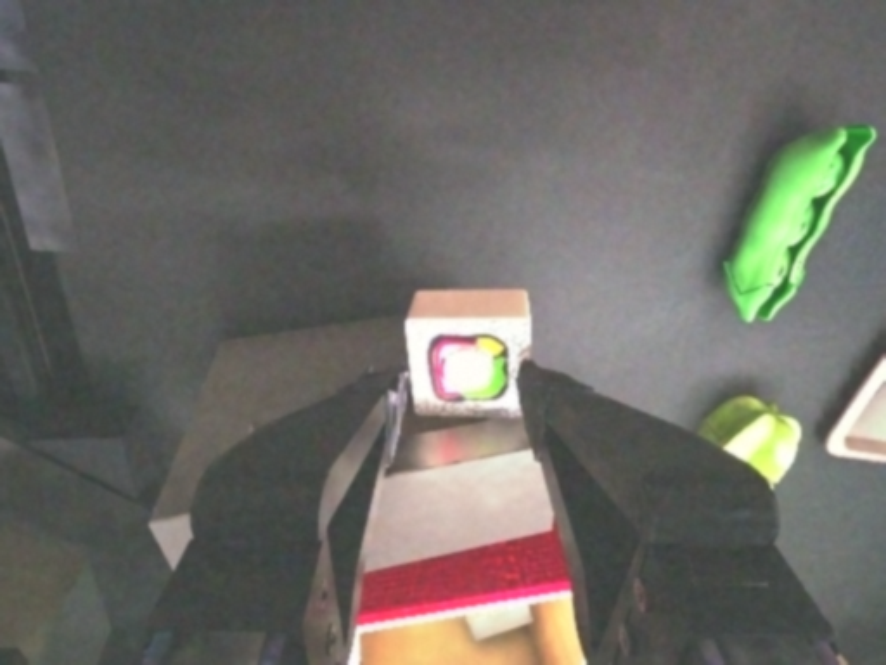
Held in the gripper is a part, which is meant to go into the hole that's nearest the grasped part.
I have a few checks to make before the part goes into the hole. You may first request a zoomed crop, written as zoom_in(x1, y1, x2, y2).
zoom_in(310, 160, 640, 490)
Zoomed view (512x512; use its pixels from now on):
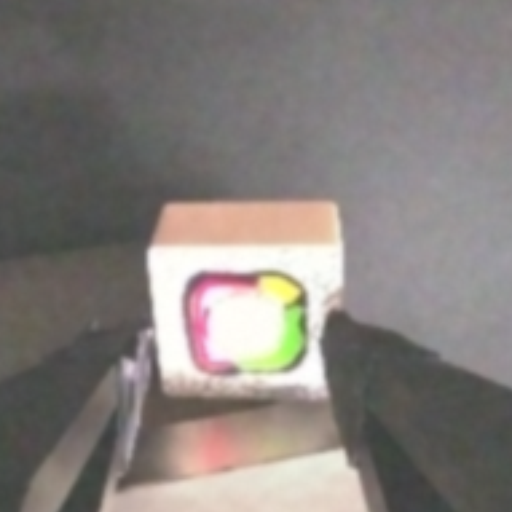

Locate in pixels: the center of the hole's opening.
(202, 382)

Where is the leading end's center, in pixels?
(251, 369)

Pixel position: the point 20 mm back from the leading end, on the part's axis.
(249, 292)

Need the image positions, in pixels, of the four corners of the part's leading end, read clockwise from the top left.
(175, 341), (332, 344), (337, 401), (162, 396)

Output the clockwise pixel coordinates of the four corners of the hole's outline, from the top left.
(110, 366), (271, 339), (302, 400), (120, 434)

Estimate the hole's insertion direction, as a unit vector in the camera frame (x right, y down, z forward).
[0.06, 0.87, 0.50]

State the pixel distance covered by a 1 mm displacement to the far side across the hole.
2.8

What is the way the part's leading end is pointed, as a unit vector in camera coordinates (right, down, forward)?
[0.05, 0.87, 0.49]

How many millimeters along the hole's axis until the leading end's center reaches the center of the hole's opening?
1.8 mm

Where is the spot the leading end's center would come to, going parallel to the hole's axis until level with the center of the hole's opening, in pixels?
(251, 375)

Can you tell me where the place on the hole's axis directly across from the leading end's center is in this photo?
(201, 376)

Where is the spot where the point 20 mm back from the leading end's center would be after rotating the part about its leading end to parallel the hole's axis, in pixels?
(248, 293)

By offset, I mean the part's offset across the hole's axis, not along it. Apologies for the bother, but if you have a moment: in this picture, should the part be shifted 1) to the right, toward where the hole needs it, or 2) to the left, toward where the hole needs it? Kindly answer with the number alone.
2

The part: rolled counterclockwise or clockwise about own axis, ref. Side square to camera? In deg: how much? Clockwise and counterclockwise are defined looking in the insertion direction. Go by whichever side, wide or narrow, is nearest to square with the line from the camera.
4 degrees clockwise

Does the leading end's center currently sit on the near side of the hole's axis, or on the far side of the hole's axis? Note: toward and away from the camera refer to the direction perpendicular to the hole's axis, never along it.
Far side

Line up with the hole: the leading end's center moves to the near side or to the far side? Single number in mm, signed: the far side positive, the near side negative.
-1.6

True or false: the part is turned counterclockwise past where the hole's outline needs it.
False

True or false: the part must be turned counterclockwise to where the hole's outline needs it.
True

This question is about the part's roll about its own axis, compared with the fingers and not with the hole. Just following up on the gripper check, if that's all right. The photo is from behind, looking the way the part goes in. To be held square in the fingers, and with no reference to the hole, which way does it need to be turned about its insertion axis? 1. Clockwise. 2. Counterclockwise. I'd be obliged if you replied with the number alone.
2
